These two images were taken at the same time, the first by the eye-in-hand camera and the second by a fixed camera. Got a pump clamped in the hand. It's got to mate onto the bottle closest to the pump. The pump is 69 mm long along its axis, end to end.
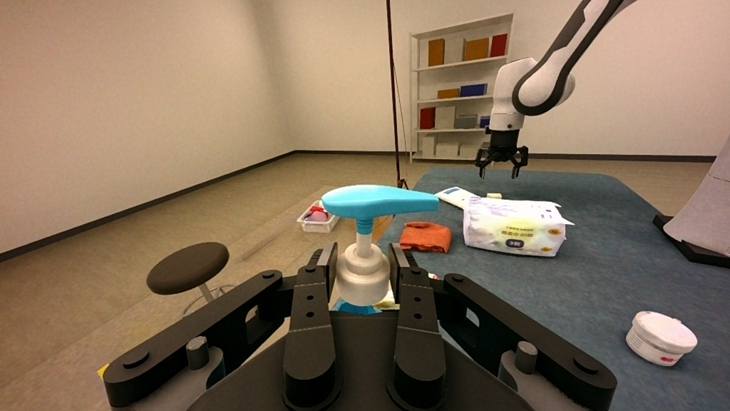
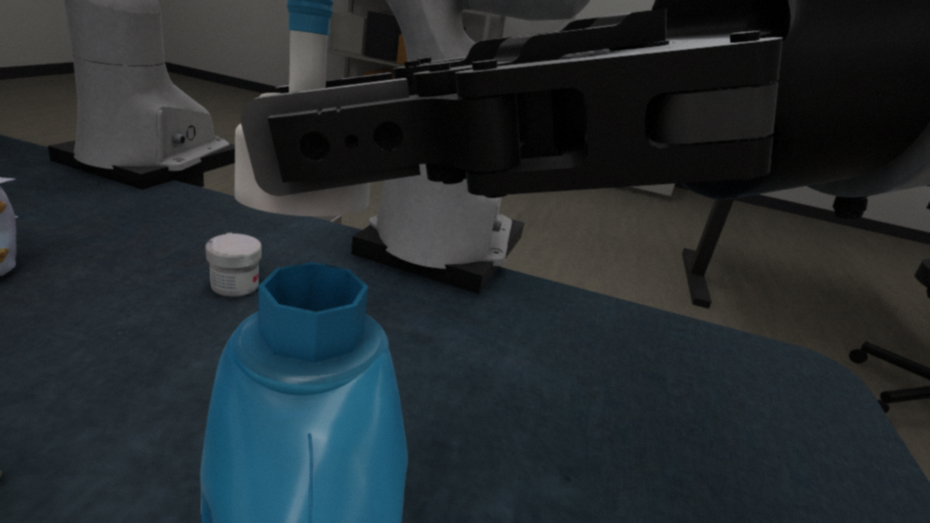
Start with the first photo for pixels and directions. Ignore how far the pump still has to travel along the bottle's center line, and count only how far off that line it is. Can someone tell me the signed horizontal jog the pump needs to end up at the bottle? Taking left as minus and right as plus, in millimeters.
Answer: -9 mm
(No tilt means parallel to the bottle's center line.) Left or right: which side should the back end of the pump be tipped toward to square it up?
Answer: Left
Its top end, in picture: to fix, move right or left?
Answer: left
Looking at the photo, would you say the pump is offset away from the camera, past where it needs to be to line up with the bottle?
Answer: Yes
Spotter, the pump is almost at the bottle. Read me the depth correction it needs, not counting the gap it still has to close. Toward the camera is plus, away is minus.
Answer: +3 mm
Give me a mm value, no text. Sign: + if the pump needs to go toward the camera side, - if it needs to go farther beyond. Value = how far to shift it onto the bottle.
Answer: 3
